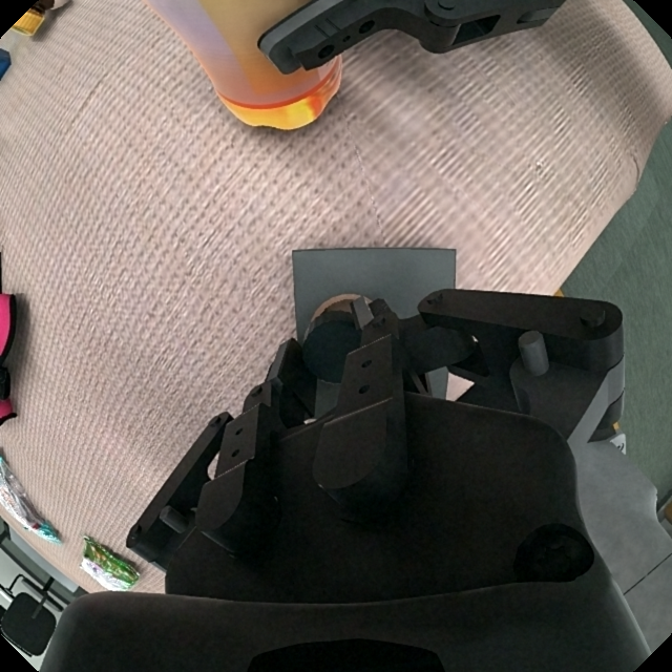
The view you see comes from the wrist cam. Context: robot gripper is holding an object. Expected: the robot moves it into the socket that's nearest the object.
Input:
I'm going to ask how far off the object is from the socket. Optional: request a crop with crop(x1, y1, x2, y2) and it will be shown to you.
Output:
crop(270, 230, 450, 410)
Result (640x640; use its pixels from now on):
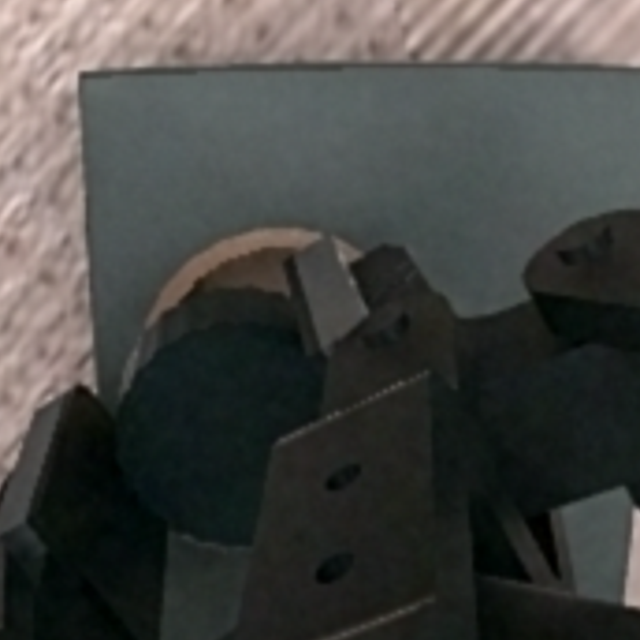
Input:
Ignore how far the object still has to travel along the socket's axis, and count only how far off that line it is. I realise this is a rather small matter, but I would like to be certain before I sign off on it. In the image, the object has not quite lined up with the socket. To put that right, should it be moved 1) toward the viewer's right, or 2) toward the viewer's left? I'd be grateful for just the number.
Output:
1
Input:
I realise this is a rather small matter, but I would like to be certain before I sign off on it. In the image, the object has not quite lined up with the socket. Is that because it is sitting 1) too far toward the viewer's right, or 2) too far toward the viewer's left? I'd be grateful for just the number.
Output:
2
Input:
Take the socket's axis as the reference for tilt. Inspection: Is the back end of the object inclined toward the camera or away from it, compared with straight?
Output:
The back end is inclined 5° away from the camera.
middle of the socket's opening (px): (281, 370)
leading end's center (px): (239, 398)
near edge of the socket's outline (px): (267, 248)
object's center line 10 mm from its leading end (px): (239, 429)
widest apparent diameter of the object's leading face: 235 px
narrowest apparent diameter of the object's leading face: 217 px
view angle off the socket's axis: 17°
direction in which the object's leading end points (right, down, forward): [0.00, -0.36, 0.93]
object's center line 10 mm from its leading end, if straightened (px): (240, 423)
